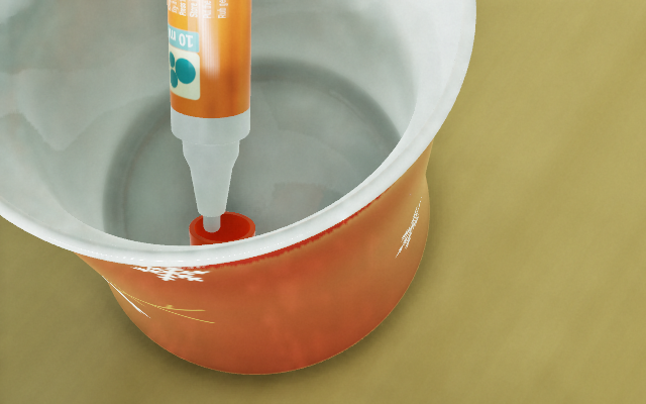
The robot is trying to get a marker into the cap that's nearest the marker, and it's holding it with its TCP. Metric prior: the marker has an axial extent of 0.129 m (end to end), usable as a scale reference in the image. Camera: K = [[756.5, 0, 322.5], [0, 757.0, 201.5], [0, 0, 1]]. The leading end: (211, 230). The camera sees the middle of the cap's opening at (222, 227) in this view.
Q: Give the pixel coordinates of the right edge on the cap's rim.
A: (250, 226)
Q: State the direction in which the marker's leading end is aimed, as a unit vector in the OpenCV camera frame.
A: [-0.06, 0.89, 0.46]
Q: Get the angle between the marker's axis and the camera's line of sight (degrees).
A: 60°
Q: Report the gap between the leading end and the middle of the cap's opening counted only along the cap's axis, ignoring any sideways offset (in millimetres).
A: 0.1 mm
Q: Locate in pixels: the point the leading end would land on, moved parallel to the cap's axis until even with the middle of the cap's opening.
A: (211, 230)
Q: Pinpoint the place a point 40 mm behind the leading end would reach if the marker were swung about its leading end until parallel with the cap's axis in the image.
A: (209, 59)
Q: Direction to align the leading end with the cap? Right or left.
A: Right
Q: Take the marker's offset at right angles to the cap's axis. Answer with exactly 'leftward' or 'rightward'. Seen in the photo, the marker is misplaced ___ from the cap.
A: leftward
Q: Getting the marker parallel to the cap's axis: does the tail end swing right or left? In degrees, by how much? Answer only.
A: 0°
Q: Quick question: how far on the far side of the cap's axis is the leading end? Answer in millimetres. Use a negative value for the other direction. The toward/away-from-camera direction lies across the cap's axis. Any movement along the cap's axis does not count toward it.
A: -1.5
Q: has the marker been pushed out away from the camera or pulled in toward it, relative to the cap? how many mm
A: pulled in toward the camera, 1.5 mm
